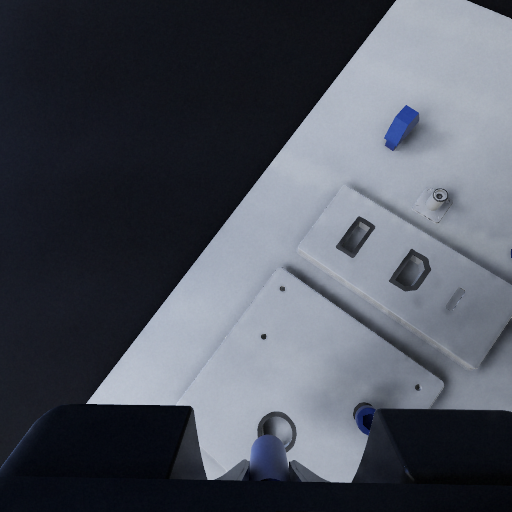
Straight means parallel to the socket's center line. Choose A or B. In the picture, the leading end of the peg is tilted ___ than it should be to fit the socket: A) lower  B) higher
B
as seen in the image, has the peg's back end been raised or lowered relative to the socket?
it's been lowered.
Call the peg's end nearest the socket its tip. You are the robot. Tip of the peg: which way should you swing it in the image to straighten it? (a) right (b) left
a
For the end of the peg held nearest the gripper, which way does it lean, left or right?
right
